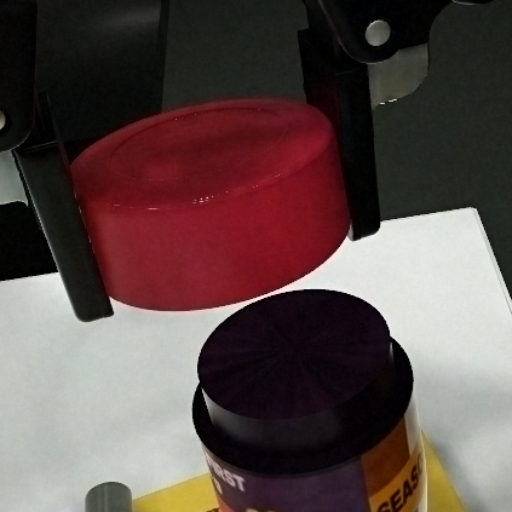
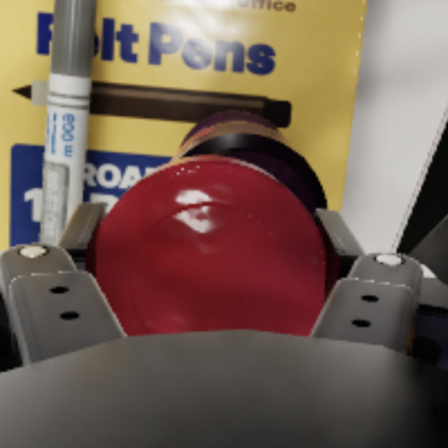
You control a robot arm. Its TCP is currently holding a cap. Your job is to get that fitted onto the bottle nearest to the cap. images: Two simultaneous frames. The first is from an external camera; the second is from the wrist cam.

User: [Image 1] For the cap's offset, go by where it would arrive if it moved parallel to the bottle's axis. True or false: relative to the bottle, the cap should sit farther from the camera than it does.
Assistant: True

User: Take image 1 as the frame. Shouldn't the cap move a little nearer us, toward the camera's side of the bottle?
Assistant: No

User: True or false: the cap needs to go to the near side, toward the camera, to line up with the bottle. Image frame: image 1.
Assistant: False

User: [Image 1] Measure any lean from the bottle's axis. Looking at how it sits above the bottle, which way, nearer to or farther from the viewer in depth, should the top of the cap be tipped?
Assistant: Toward the viewer

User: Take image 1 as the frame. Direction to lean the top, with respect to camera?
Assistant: Toward the camera.

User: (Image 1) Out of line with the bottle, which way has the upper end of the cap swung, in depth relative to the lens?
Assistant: Away from the lens

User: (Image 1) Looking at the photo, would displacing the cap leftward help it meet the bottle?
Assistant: No

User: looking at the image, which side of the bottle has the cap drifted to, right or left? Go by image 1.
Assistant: left
